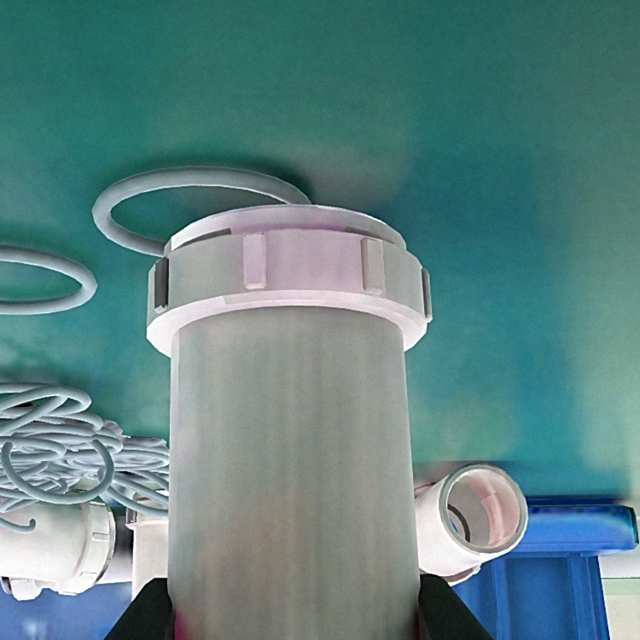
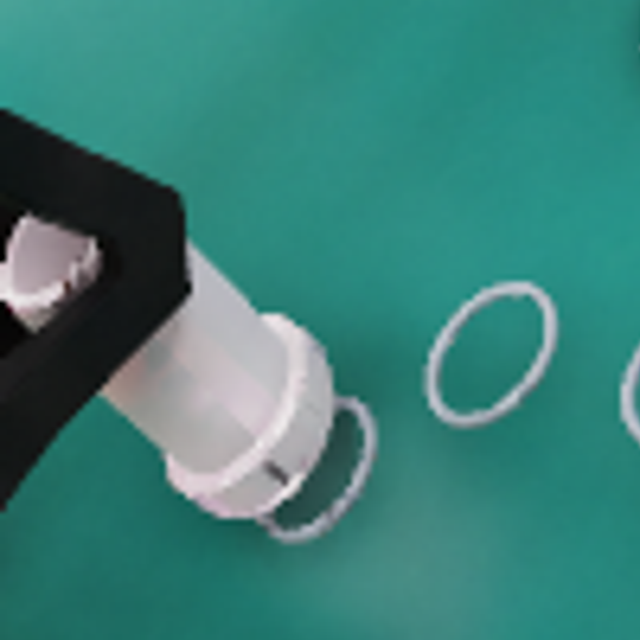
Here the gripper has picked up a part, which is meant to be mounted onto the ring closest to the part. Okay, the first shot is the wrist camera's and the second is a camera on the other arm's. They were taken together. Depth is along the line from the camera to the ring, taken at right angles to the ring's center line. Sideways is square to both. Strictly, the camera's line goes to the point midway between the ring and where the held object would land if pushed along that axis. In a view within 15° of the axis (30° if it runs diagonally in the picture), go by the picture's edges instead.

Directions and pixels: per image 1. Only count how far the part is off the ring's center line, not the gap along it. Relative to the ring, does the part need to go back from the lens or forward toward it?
Forward toward the lens, 2 mm.
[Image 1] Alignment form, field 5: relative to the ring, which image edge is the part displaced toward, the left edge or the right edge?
Right edge
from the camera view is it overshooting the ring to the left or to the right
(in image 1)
to the right
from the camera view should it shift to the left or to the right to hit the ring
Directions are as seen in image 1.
to the left
